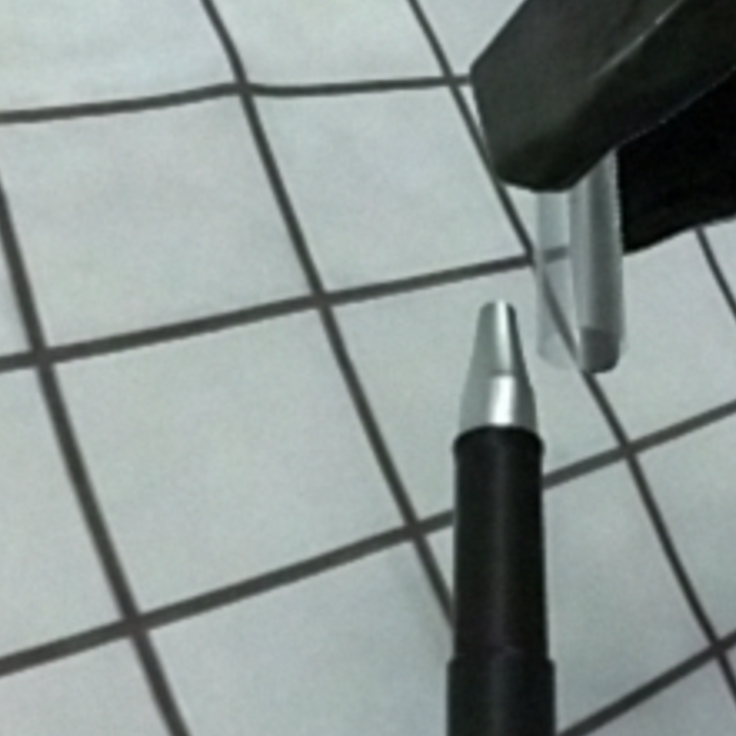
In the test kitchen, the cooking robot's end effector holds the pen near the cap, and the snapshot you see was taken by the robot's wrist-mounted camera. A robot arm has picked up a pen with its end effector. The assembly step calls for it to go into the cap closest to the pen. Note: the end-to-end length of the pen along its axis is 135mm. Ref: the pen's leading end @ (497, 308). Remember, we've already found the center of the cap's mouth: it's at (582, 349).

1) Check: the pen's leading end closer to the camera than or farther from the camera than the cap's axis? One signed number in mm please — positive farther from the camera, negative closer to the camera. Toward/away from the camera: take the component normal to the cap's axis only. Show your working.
Leading end at (497, 308), cap at (582, 349)
Gap along the axis ≈ 0.4 mm
Pushed straight in, it lands at (497, 305)
Its miss has a component of 47.1 px closer to the camera
Scale that way ≈ 4.85 px/mm
Offset = 47.1 / 4.85 = 9.7 mm
Answer: -9.7

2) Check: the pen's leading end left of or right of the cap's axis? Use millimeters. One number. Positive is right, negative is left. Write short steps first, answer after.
Leading end at (497, 308), cap at (582, 349)
Gap along the axis ≈ 0.4 mm
Pushed straight in, it lands at (497, 305)
Its miss has a component of 84.4 px left
Scale that way ≈ 9.68 px/mm
Offset = 84.4 / 9.68 = 8.7 mm
Answer: -8.7

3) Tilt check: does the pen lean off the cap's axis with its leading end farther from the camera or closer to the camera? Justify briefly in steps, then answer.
If it were straight, the pen would be seen about 59° from end-on
It's seen about 56° from end-on
Its rear end leans 59 - 56 = 3° closer to the camera, so its leading end points farther from the camera
Answer: farther
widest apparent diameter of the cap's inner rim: 84 px
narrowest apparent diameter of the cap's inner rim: 41 px
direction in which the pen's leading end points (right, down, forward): [-0.02, -0.78, 0.62]
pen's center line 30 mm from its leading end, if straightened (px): (498, 599)
